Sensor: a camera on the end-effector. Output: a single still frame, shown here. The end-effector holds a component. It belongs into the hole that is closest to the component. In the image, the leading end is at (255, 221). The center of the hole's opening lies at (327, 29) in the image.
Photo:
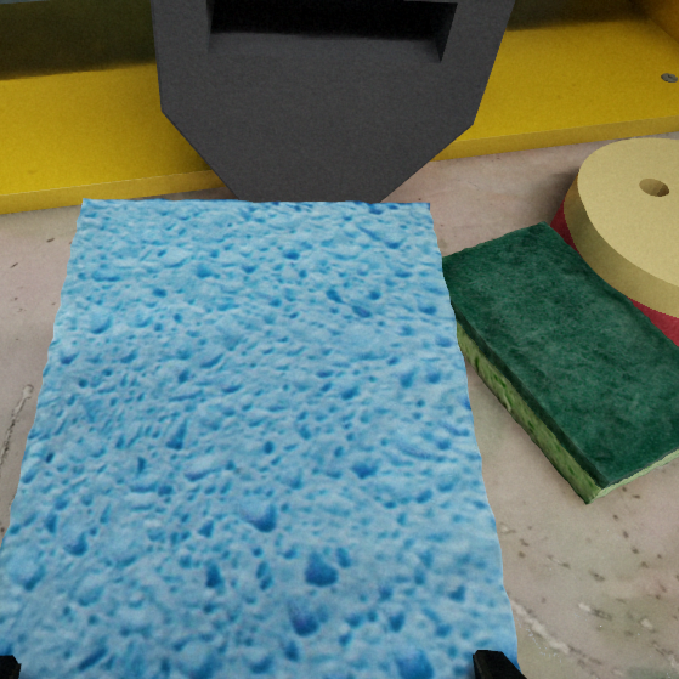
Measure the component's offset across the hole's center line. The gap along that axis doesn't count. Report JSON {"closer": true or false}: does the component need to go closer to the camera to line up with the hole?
{"closer": false}

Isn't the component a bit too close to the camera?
Yes

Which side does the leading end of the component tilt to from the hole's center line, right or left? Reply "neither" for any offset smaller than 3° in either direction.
neither

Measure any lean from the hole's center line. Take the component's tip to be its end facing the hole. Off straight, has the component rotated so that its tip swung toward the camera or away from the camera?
Toward the camera

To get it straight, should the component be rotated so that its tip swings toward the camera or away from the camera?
Away from the camera

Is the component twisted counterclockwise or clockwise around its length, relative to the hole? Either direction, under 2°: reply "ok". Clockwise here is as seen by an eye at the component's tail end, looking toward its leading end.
ok

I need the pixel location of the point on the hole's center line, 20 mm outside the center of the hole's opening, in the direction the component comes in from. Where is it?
(329, 61)

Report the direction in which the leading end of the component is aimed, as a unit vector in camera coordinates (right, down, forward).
[0.01, -0.83, 0.56]

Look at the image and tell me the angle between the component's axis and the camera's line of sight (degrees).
45°

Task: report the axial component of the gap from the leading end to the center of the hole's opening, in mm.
105.9 mm

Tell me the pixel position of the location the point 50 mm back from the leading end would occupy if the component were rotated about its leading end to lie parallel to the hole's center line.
(245, 412)
